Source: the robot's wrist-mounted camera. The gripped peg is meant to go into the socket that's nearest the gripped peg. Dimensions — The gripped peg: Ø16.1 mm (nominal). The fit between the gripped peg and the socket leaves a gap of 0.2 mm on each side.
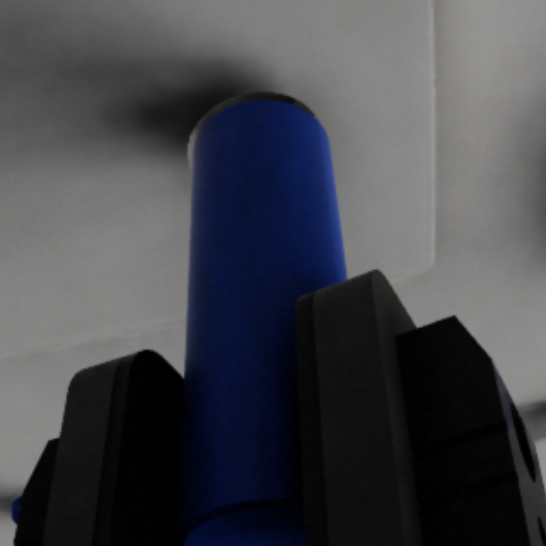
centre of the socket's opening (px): (255, 147)
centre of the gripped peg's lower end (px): (261, 151)
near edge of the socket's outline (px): (242, 95)
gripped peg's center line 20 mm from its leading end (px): (267, 281)
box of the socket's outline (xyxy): [189, 92, 321, 197]
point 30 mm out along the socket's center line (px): (299, 334)
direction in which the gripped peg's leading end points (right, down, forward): [0.02, -0.69, 0.73]
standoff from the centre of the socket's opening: 6 mm
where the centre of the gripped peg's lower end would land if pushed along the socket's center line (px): (254, 121)
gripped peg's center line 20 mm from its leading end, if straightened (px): (292, 276)

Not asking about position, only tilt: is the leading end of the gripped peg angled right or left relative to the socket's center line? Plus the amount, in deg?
right, 7.3°

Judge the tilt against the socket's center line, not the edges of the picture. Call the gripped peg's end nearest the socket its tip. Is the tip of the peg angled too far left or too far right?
Too far right

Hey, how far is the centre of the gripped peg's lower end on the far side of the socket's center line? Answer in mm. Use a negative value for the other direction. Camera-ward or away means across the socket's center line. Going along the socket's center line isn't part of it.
-4
